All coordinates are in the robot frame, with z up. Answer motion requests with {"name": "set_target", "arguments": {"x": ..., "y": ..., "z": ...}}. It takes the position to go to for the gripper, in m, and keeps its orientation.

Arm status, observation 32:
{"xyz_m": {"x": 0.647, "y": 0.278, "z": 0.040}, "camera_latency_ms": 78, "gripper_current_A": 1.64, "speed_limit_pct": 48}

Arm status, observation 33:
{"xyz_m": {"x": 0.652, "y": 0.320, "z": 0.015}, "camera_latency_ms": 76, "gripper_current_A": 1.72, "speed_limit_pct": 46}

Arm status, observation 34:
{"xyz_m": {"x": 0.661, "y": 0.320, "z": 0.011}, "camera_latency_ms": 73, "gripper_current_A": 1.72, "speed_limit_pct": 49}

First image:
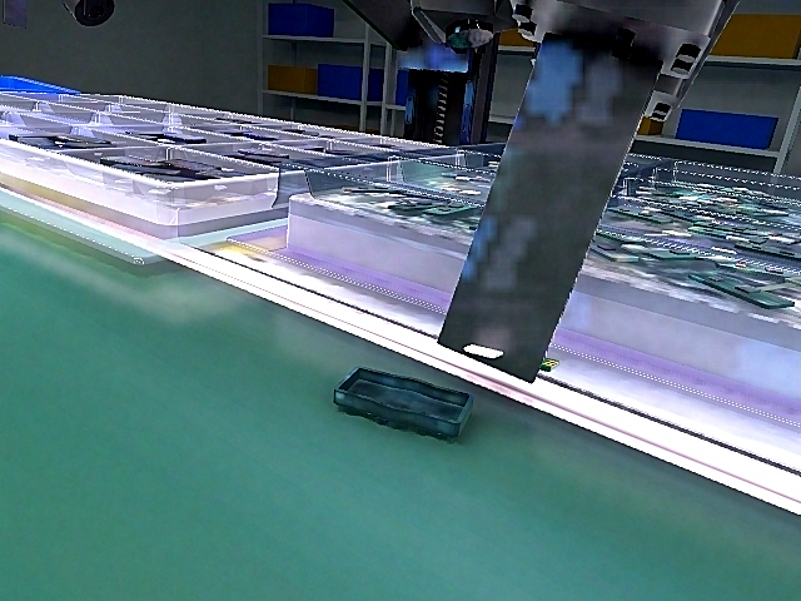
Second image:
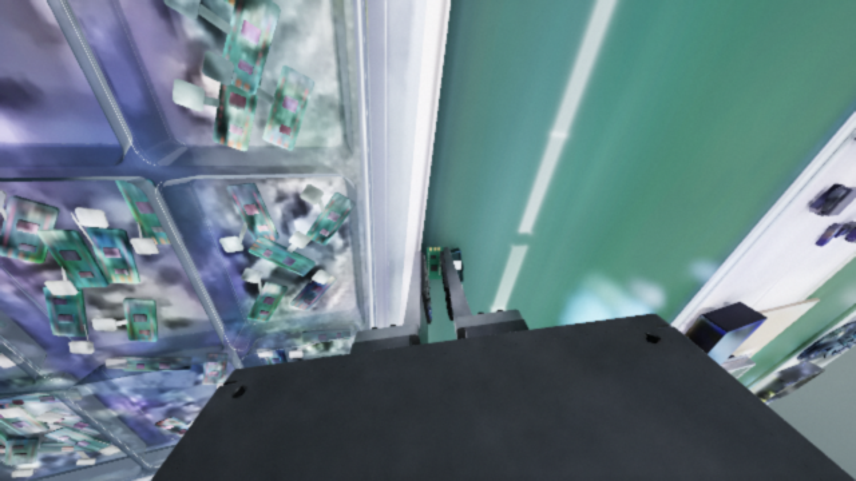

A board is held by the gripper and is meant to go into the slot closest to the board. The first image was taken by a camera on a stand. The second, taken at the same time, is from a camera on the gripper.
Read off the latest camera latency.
73 ms
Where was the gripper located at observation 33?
{"x": 0.652, "y": 0.320, "z": 0.015}
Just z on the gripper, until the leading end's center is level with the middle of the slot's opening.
{"name": "set_target", "arguments": {"x": 0.661, "y": 0.320, "z": 0.002}}
